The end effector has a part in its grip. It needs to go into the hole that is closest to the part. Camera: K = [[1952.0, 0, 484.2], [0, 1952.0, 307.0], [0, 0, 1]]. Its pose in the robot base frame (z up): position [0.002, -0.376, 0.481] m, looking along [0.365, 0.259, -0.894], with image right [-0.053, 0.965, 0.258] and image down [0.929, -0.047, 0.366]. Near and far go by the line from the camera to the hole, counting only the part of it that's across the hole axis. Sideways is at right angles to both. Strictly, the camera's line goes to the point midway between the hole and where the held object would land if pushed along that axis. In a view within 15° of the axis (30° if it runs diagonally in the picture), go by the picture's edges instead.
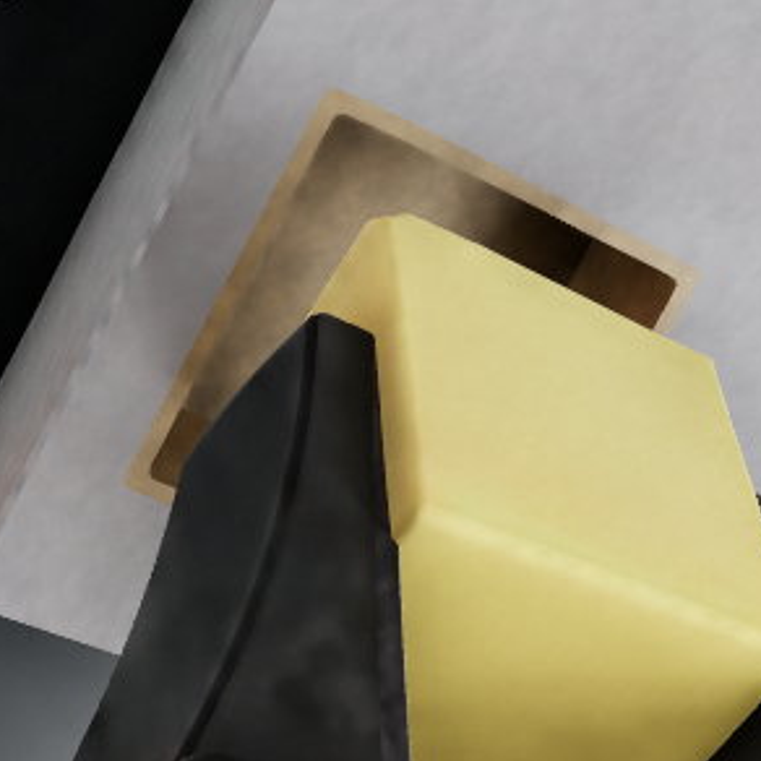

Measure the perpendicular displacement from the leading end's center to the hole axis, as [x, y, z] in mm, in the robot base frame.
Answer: [1.0, 0.0, 0.0]
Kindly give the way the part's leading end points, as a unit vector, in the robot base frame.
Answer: [-0.26, 0.12, -0.96]
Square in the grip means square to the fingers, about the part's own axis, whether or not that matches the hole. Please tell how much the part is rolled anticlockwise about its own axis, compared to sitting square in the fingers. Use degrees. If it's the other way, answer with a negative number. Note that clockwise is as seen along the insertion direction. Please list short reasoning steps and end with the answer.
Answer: Across its leading end, its midline runs from (275, 350) to (608, 487)
Square in the fingers, that would run from (277, 348) to (606, 490)
So it's rolled about 1° anticlockwise
Final answer: 1
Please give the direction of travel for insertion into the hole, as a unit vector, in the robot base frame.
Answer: [0.00, 0.00, -1.00]
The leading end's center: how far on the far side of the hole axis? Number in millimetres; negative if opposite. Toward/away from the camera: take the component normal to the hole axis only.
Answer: -0.9
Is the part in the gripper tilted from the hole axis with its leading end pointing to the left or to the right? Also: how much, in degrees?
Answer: right, 13 degrees
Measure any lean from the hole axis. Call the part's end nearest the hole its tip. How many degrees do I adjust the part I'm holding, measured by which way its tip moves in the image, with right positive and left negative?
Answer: -13°
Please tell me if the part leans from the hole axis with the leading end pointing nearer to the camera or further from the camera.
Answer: nearer
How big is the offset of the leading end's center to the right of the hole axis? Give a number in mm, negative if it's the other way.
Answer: 0.5
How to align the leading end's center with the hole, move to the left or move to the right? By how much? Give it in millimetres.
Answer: left, 0.5 mm
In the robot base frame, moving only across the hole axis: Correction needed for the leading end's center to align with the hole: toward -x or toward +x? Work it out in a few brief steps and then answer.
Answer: Move to the right ≈ -0.5 mm, along [-0.49, 0.87, 0.00]
Move further from the camera ≈ 0.9 mm, along [0.87, 0.49, 0.00]
x: -0.5 × -0.49 + 0.9 × 0.87 = 1.0 mm
Final answer: +x
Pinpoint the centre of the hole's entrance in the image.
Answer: (417, 378)
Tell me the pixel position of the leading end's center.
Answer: (449, 422)
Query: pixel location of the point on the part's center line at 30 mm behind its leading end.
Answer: (489, 676)
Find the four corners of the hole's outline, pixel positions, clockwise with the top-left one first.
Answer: (337, 109), (687, 276), (488, 614), (138, 484)
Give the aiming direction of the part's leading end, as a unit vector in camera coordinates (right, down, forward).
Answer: [-0.12, -0.59, 0.80]
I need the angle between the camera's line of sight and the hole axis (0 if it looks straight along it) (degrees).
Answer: 27 degrees
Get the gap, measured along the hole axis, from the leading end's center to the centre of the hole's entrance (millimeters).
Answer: 11.9 mm
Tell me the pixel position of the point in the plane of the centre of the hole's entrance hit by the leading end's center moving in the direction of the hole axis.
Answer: (418, 368)
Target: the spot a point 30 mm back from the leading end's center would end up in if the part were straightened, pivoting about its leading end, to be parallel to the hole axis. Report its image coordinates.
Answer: (547, 591)
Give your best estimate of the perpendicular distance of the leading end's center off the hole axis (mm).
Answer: 1.0 mm
